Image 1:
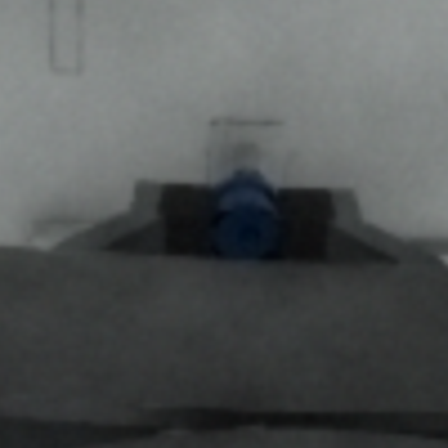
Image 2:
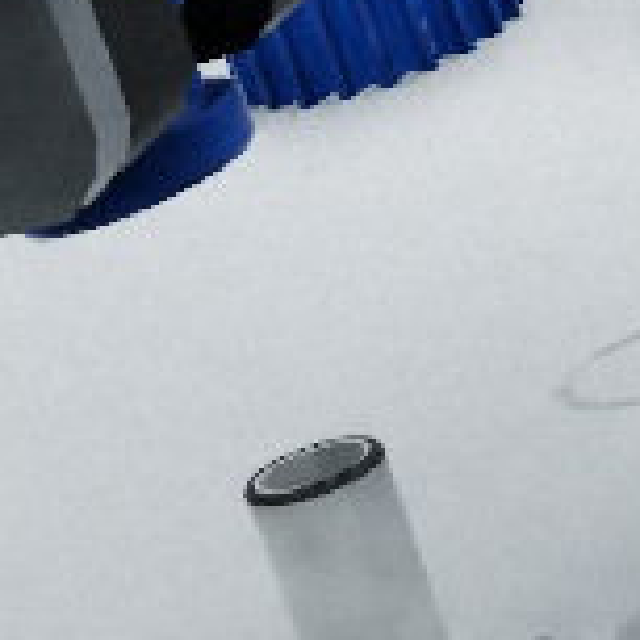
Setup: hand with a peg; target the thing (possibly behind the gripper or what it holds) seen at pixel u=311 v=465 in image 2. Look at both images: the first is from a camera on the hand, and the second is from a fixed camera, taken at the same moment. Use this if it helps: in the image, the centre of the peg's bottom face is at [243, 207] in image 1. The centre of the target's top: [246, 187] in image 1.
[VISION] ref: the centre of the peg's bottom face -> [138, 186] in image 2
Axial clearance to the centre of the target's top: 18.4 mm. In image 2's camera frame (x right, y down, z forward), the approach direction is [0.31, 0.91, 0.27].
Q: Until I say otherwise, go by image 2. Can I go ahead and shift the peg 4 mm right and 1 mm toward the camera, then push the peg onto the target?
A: No. Swing the peg's back end 4° right and 3° toward the camera, pivoting on its leading end. Then make that move, and guide it straight on.
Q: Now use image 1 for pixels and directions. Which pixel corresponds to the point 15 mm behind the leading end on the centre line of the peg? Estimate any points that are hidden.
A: [245, 236]
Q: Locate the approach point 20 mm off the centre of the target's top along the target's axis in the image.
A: [246, 229]
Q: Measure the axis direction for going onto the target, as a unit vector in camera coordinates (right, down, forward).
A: [-0.02, -0.28, 0.96]
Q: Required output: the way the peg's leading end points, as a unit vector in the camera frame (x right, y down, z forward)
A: [-0.04, -0.20, 0.98]
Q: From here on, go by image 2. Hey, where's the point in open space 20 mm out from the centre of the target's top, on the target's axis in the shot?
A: [195, 140]
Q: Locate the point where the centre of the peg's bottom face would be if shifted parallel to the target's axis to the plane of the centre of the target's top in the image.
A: [245, 483]
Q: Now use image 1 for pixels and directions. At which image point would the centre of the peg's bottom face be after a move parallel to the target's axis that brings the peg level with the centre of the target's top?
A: [244, 170]
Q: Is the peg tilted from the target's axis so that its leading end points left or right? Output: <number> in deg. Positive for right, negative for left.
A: -1
